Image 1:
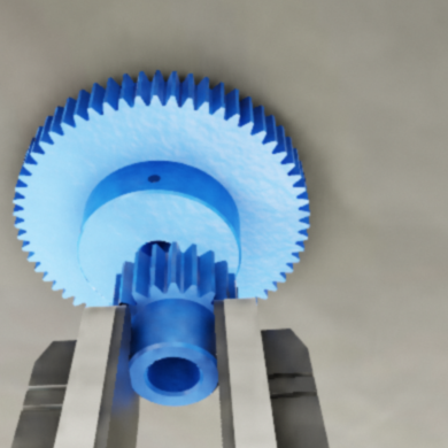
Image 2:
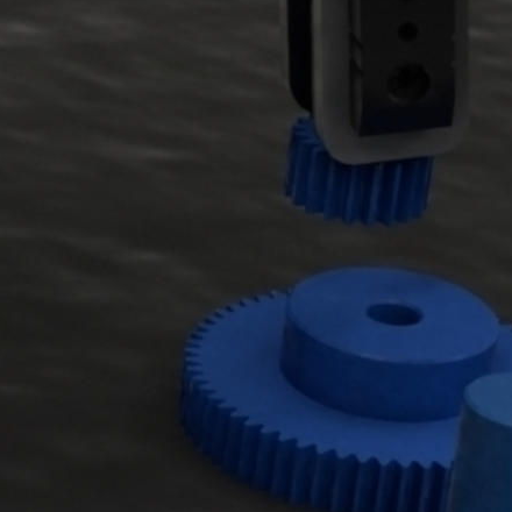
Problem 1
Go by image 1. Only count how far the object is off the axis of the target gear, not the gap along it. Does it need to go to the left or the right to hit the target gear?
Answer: left
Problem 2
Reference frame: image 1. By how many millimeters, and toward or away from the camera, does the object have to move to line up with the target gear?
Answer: 7.6 mm away from the camera.
